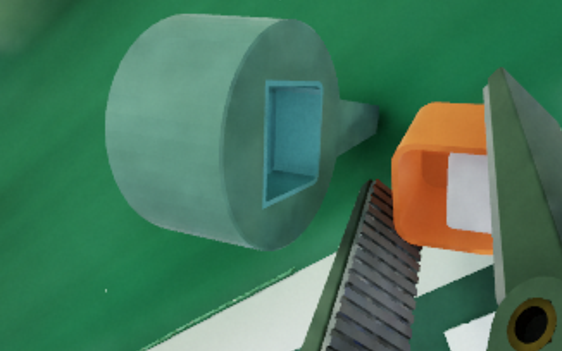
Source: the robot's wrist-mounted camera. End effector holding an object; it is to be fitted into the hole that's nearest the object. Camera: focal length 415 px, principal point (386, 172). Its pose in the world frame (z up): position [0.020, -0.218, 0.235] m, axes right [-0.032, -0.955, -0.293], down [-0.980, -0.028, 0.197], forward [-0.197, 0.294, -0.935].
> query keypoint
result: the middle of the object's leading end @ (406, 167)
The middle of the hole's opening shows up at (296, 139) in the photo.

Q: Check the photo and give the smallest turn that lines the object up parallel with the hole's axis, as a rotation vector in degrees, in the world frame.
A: [-1, 0, -3]
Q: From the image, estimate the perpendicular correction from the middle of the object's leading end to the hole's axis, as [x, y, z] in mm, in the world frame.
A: [4.4, -0.5, 2.4]
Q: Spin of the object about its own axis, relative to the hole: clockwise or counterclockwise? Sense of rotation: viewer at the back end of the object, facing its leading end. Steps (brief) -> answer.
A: Across its leading end, its midline runs from (405, 126) to (407, 204)
Matched to the hole, that would run from (408, 122) to (404, 210)
So it's rolled about 18° counterclockwise
Answer: counterclockwise
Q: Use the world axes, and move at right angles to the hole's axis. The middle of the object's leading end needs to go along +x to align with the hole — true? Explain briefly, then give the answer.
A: Move down in the image ≈ -3.8 mm, along [-0.97, 0.12, 0.21]
Move farther from the camera ≈ -3.3 mm, along [-0.21, 0.03, -0.98]
x: -3.8 × -0.97 + -3.3 × -0.21 = 4.4 mm
Answer: yes
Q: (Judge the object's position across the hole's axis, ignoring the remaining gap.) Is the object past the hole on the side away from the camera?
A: Yes
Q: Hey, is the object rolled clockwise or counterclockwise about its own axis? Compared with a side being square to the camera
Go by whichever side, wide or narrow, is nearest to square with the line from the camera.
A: counterclockwise
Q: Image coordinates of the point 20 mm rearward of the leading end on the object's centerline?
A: (472, 173)
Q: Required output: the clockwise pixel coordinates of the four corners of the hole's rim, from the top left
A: (268, 86), (321, 86), (316, 178), (265, 202)
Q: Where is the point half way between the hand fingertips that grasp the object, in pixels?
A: (450, 161)
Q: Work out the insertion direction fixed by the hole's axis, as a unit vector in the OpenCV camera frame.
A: [-0.95, -0.15, 0.27]
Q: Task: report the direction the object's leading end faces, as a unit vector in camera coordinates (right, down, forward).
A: [-0.96, -0.10, 0.27]
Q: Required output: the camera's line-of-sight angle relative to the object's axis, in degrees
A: 77 deg
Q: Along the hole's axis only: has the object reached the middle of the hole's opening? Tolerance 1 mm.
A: no
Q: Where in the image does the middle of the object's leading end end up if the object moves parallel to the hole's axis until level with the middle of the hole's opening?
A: (299, 151)
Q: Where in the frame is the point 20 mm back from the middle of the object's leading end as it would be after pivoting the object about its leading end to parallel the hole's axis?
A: (471, 177)
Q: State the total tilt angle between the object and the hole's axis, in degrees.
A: 3 deg
